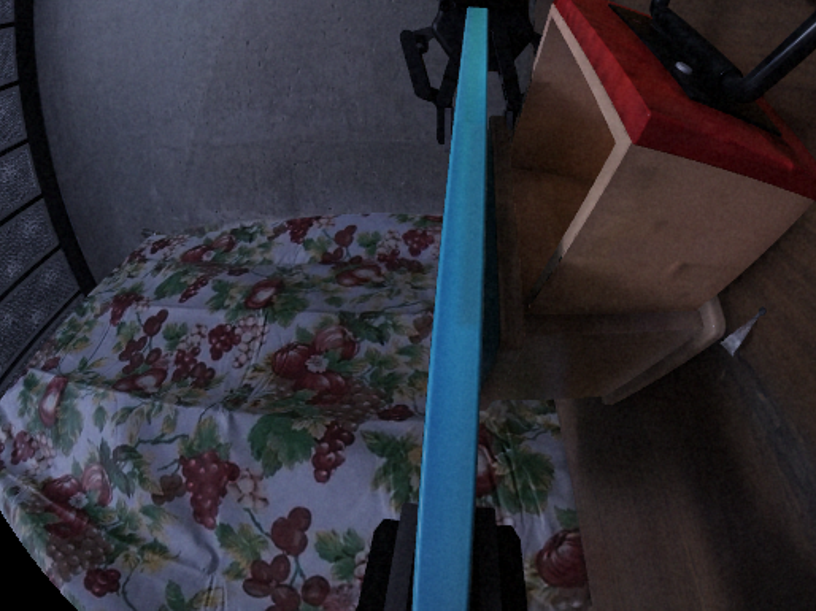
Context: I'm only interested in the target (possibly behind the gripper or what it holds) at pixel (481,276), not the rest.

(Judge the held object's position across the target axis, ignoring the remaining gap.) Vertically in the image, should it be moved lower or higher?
Higher
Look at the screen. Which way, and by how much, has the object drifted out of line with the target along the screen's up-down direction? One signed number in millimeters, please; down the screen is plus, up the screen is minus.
+15 mm
